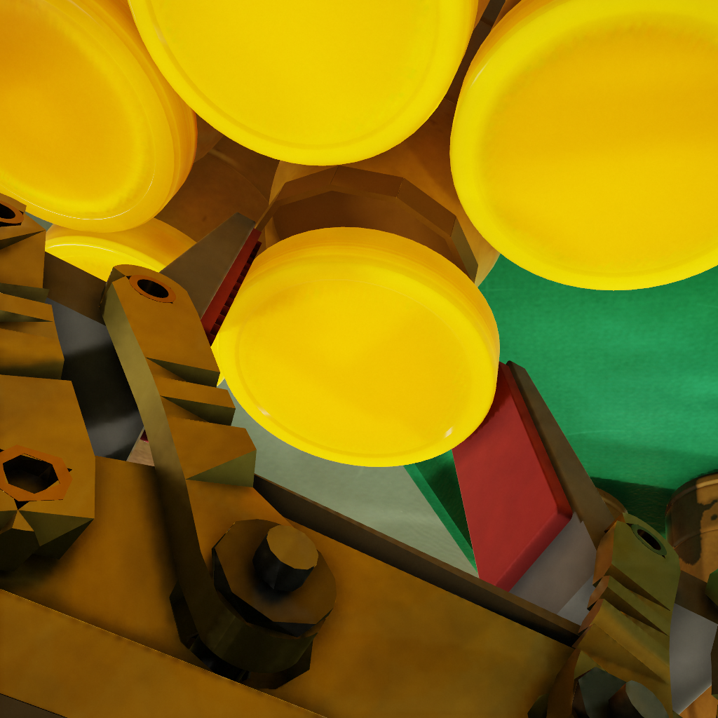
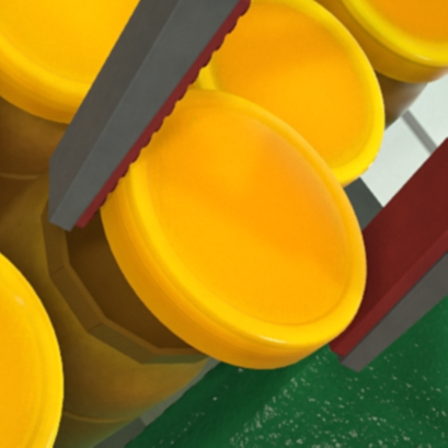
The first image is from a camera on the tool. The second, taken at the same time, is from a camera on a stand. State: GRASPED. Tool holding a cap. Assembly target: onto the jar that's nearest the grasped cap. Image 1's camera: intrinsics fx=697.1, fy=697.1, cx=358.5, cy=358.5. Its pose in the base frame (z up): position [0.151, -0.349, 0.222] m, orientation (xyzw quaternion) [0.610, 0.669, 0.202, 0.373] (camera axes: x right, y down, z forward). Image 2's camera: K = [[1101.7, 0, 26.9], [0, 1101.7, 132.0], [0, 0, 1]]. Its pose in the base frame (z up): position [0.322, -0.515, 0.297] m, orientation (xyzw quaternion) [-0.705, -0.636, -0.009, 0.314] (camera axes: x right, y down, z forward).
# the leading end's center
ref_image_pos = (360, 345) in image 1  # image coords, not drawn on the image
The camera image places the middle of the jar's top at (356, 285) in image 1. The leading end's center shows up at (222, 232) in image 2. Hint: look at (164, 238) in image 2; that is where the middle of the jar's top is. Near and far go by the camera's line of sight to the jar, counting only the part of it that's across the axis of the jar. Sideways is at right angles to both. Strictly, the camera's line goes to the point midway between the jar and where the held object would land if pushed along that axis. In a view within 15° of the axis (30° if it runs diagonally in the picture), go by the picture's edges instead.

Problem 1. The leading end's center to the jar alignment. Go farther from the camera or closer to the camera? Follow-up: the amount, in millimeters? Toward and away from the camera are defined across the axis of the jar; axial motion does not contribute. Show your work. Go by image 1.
Image 1: leading end at (360, 345), jar at (356, 285)
Image 2: leading end at (222, 232), jar at (164, 238)
Let g be the gap along the axis, d the offset away from image 1's camera, and s the offset to the right in image 1
s ≈ 5.5 mm
In image 1 it looks 11.7 mm out along the axis: 0.7 g + 0.71 d - 0.02 s = 11.7
In image 2 it looks 10.4 mm out along the axis: 0.62 g - 0.52 d + 0.59 s = 10.4
Solving: g = 14.0 mm, d = 2.9 mm
Final answer: 2.9 mm closer

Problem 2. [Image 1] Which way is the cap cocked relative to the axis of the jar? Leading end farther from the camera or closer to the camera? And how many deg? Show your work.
Leading end at (360, 345)
10 mm back along its center line: (352, 377)
If it were straight, that would be at (348, 379)
The difference has a component of 3.6 px closer to the camera
At about 2.99 px/mm, that's 3.6 / 2.99 = 1.2 mm
Its rear end leans asin(1.2 / 10) = 7° that way, so its leading end points farther from the camera
Final answer: 7° farther
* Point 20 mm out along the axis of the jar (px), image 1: (332, 348)
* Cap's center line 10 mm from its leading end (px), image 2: (252, 209)
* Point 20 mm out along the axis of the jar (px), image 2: (215, 202)
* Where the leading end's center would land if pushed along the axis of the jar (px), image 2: (186, 255)
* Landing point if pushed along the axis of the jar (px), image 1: (376, 301)
